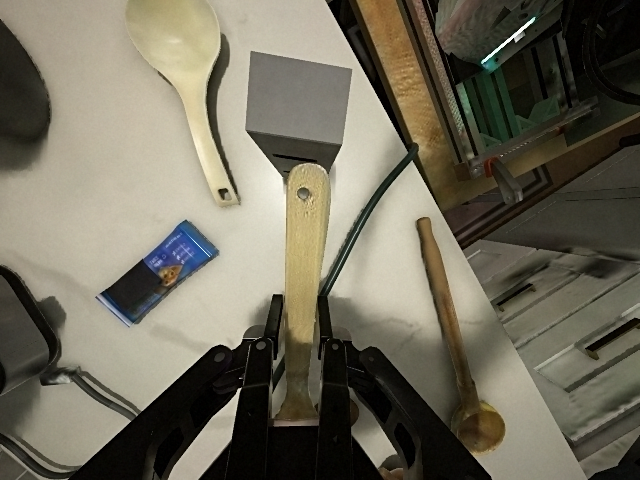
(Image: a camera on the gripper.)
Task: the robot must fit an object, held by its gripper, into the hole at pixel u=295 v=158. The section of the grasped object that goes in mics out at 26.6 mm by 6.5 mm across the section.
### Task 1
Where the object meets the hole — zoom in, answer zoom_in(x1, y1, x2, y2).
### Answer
zoom_in(180, 80, 400, 300)
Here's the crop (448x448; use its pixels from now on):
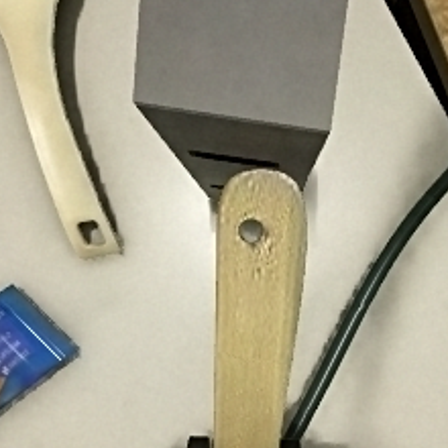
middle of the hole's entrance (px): (234, 159)
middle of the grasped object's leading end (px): (265, 169)
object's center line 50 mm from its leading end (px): (256, 329)
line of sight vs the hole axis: 76.1°
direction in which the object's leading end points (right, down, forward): [0.07, -0.96, -0.28]
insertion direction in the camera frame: [0.12, -0.98, -0.13]
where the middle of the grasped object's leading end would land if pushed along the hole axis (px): (267, 148)
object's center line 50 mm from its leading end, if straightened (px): (246, 333)
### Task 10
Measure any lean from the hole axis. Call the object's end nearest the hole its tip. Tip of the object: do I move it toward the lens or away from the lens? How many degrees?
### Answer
Away from the lens, 8.1°
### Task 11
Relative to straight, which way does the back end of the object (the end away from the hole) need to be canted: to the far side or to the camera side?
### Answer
Camera side
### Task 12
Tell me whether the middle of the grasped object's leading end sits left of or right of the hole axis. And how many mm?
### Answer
right, 10.0 mm
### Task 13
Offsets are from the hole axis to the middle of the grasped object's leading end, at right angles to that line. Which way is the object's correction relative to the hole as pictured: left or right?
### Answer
Left
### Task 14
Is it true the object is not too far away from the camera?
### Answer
Yes
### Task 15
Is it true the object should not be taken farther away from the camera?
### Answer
No
